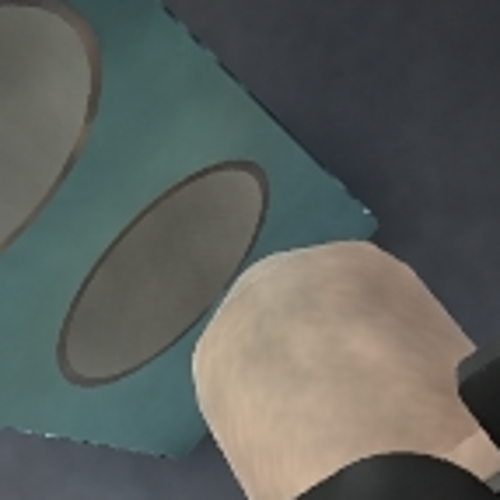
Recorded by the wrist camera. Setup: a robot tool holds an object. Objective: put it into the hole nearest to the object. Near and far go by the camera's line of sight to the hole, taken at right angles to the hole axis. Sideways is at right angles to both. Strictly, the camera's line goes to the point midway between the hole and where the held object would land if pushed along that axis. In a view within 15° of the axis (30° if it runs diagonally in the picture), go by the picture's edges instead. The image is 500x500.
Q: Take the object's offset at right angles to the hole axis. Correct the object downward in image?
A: Yes
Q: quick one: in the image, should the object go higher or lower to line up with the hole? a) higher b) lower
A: b
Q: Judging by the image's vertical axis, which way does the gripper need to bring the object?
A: Down
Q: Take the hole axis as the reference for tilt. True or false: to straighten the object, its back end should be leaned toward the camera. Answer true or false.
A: false
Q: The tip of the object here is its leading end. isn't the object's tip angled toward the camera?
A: no
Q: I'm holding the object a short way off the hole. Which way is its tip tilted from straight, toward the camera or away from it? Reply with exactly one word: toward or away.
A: away
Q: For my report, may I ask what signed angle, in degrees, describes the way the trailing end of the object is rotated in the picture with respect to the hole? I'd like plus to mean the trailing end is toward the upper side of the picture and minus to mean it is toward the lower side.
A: -13°
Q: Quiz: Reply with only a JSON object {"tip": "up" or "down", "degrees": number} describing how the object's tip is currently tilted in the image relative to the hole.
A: {"tip": "up", "degrees": 13}
